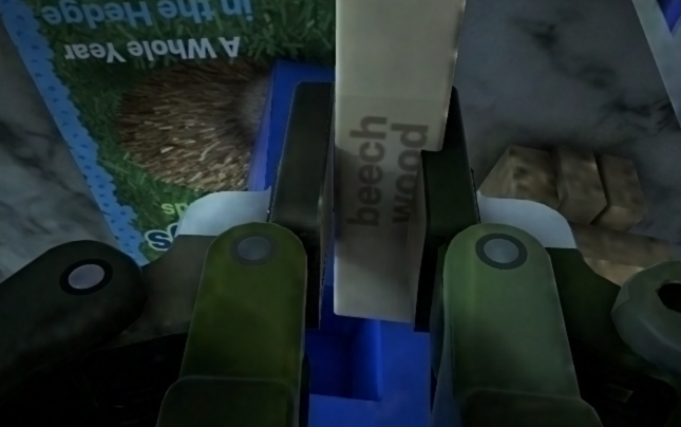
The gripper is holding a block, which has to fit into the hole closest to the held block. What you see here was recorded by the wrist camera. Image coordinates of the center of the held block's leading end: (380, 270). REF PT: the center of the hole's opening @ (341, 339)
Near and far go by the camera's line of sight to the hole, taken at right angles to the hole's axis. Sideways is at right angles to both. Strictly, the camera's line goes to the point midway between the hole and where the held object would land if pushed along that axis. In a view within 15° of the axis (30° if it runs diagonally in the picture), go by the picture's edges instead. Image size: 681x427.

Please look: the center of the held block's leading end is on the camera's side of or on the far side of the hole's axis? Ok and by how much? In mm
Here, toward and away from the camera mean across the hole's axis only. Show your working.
Leading end at (380, 270), hole at (341, 339)
Gap along the axis ≈ 29.5 mm
Pushed straight in, it lands at (342, 338)
Its miss has a component of 1.1 px away from the camera
Scale that way ≈ 3.66 px/mm
Offset = 1.1 / 3.66 = 0.3 mm
=> 0.3 mm to the far side

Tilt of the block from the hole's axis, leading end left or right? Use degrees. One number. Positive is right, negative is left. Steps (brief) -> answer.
Leading end at (380, 270)
50 mm back along its center line: (390, 50)
If it were straight, that would be at (488, 81)
The difference has a component of 101.8 px left
At about 6.94 px/mm, that's 101.8 / 6.94 = 14.7 mm
Its back end leans asin(14.7 / 50) = 17° that way, so its leading end points right
=> 17

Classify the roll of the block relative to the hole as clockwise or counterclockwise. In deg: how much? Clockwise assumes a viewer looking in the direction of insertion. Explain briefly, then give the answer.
Across its leading end, its midline runs from (343, 266) to (419, 274)
Matched to the hole, that would run from (342, 271) to (419, 269)
So it's rolled about 9° clockwise
=> 9° clockwise

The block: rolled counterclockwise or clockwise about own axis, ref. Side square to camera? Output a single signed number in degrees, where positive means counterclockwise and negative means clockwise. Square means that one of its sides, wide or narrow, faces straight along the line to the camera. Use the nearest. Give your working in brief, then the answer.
Across its leading end, its midline runs from (343, 266) to (419, 274)
Square to the camera, that would run from (342, 268) to (419, 272)
So it's rolled about 5° clockwise
=> -5

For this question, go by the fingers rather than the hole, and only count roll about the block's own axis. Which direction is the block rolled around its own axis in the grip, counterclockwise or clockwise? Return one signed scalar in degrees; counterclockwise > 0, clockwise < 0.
-6

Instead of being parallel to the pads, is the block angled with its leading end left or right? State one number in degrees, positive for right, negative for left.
2
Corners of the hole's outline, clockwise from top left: (303, 281), (379, 292), (383, 402), (298, 392)
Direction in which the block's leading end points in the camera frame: [0.07, 0.67, 0.74]
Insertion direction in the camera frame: [-0.21, 0.56, 0.80]
